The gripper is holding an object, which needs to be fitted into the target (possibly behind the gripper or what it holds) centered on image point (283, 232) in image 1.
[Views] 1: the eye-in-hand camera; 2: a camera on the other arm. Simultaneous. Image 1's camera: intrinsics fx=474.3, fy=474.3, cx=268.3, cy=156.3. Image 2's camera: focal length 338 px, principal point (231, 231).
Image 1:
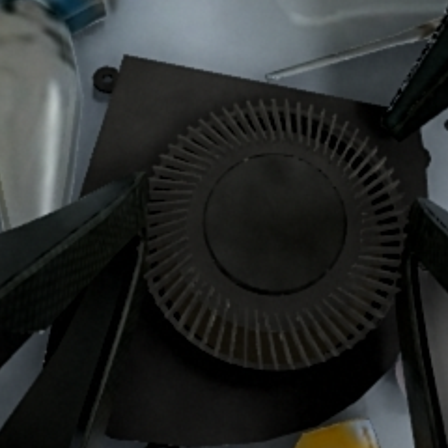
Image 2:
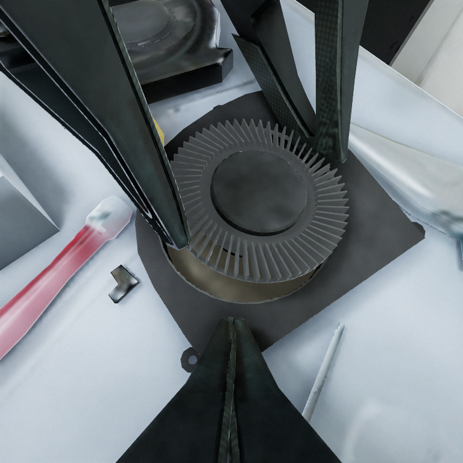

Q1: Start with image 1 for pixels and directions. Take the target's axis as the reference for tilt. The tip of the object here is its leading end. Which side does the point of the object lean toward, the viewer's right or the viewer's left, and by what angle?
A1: The viewer's right, 9°
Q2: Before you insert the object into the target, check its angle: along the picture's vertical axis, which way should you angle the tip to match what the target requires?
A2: Up
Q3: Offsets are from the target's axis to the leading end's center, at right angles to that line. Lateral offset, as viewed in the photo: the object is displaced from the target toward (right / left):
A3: Left
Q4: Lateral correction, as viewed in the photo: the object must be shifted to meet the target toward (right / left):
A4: Right
